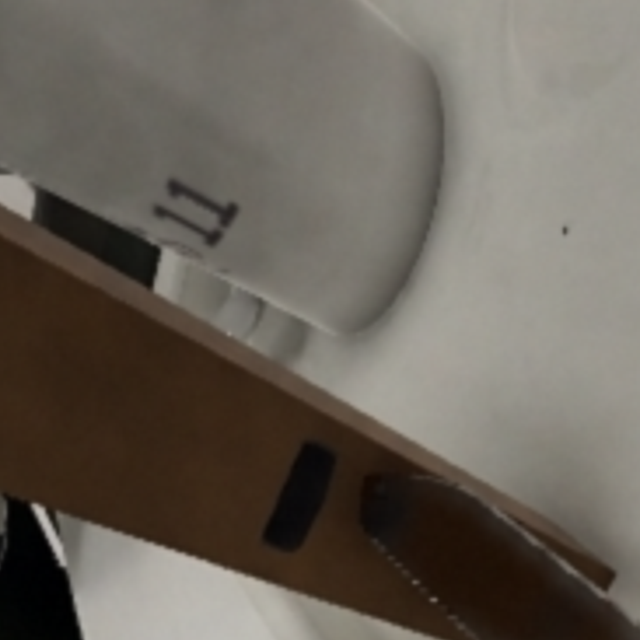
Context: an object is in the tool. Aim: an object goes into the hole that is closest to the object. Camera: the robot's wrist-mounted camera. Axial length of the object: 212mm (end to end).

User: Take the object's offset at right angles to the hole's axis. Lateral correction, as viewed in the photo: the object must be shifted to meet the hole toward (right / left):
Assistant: Left
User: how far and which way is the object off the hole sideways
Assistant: 10.0 mm right
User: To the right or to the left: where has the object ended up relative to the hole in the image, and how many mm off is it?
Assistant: To the right, 10.0 mm
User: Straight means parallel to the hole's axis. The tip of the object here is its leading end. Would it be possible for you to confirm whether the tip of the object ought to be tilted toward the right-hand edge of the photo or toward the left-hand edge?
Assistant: It ought to be tilted toward the right-hand edge.
